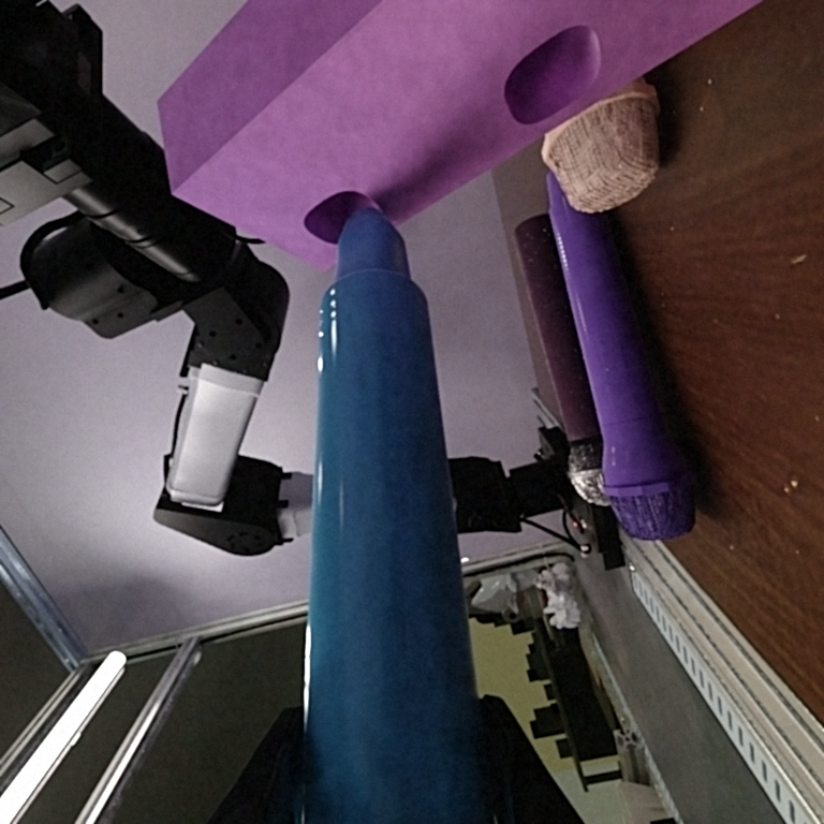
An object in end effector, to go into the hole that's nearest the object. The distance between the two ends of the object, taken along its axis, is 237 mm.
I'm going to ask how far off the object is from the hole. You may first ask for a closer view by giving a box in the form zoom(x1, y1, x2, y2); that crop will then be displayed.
zoom(210, 120, 520, 430)
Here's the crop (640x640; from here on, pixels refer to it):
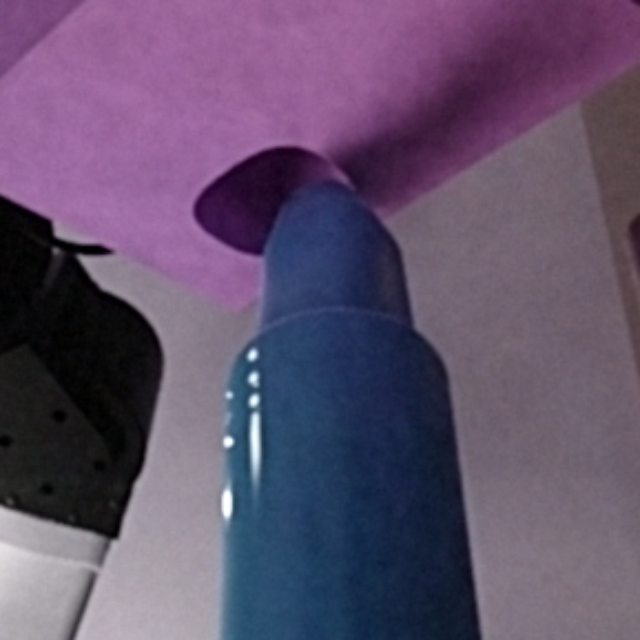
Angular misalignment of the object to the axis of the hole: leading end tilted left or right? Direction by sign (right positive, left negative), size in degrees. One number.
9
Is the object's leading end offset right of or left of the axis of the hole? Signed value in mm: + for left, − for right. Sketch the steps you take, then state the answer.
Leading end at (332, 222), hole at (275, 205)
Gap along the axis ≈ 3.8 mm
Pushed straight in, it lands at (327, 203)
Its miss has a component of 50.9 px right
Scale that way ≈ 6.05 px/mm
Offset = 50.9 / 6.05 = 8.4 mm
So: -8.4
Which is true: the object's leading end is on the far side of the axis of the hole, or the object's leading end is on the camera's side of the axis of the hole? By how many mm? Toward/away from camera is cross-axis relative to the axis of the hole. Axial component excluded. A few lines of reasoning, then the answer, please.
Leading end at (332, 222), hole at (275, 205)
Gap along the axis ≈ 3.8 mm
Pushed straight in, it lands at (327, 203)
Its miss has a component of 10.3 px away from the camera
Scale that way ≈ 3.93 px/mm
Offset = 10.3 / 3.93 = 2.6 mm
So: 2.6 mm to the far side
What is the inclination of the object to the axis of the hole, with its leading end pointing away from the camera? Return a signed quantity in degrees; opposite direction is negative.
17
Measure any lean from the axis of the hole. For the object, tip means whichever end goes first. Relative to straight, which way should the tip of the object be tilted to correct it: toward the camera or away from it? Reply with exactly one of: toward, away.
toward
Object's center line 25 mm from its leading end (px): (337, 334)
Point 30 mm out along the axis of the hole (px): (316, 369)
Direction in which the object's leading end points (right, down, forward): [-0.07, -0.88, 0.47]
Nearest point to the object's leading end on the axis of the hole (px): (280, 225)
